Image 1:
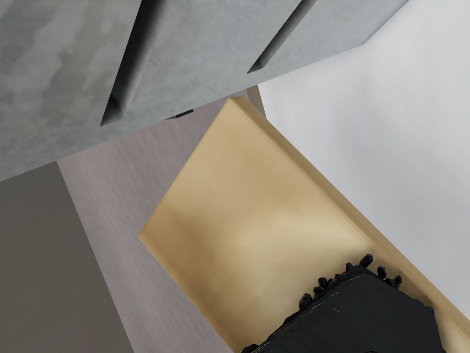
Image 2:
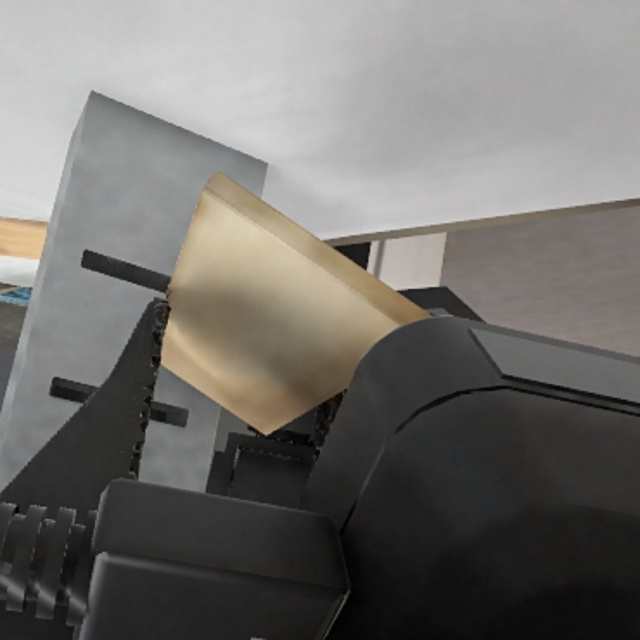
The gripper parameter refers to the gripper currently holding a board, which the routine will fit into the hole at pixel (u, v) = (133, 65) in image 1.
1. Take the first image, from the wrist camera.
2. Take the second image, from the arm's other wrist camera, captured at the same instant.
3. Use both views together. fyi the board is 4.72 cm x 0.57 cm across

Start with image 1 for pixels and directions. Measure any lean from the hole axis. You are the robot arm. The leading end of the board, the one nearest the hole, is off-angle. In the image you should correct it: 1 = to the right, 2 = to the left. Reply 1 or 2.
1
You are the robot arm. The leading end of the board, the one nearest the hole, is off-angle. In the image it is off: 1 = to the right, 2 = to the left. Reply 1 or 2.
2
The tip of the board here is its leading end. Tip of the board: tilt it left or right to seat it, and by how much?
Right by 12°
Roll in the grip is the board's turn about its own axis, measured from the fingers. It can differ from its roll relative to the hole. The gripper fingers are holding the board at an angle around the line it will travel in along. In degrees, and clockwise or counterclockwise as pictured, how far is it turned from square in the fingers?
23 degrees, clockwise
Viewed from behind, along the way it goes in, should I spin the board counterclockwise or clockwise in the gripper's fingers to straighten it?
counterclockwise
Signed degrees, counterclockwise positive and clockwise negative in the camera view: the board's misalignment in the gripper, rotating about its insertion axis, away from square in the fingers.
-23°
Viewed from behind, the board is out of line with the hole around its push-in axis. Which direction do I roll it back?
Counterclockwise
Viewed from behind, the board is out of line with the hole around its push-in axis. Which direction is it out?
Clockwise
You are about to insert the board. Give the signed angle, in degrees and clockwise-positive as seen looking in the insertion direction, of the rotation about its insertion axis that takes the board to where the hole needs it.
-23°
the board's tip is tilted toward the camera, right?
no
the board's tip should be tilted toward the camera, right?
yes
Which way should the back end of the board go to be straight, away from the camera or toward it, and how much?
Away from the camera, 9 degrees.
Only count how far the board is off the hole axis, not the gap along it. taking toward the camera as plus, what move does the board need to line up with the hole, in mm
+24.6 mm
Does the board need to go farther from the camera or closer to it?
Closer to the camera, by 24.6 mm.
